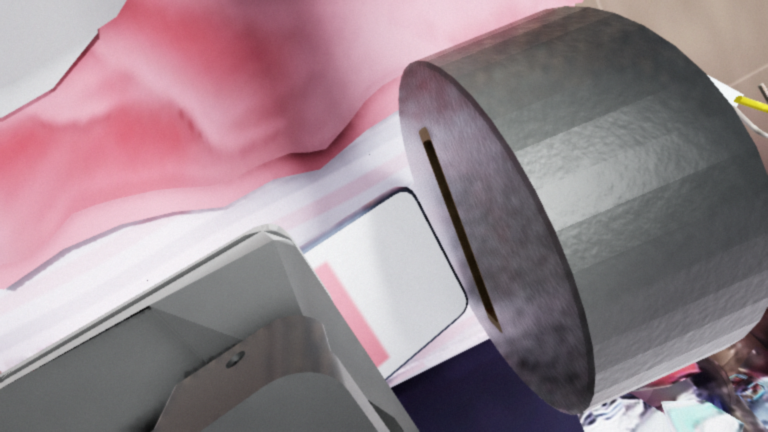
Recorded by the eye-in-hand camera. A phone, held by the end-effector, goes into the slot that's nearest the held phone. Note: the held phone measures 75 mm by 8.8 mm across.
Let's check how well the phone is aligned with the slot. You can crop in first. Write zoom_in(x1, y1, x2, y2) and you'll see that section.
zoom_in(240, 70, 560, 390)
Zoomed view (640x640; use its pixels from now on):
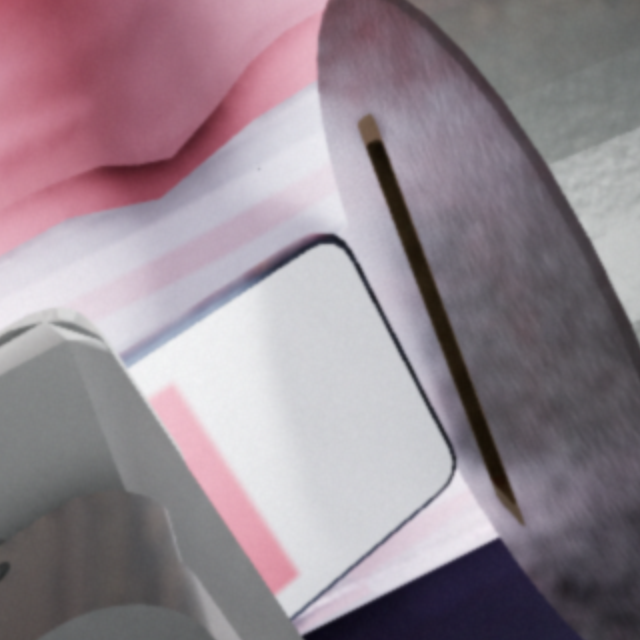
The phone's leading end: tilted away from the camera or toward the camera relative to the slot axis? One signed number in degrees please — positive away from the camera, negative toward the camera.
+12
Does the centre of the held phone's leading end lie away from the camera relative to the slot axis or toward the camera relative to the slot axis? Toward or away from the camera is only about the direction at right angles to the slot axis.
Away
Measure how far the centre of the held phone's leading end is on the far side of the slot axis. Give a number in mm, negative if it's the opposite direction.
+28
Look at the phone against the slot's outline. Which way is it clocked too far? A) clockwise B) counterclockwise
A
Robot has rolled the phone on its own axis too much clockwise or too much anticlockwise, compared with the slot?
clockwise
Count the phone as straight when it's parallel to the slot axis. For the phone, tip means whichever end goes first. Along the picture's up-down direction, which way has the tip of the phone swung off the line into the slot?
Upward
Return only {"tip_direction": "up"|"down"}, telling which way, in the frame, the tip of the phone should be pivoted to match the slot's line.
{"tip_direction": "down"}
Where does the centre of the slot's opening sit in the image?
(441, 326)
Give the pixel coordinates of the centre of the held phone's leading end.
(399, 352)
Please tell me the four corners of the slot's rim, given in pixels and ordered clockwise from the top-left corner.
(365, 144), (380, 136), (518, 509), (492, 482)
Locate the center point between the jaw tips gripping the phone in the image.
(93, 568)
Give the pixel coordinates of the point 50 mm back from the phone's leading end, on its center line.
(232, 477)
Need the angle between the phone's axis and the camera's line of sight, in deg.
69°
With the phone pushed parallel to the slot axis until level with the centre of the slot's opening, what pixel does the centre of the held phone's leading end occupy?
(419, 343)
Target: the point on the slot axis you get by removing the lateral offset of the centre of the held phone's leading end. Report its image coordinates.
(417, 336)
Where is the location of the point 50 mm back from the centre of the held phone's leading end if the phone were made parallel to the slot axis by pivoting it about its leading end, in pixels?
(211, 431)
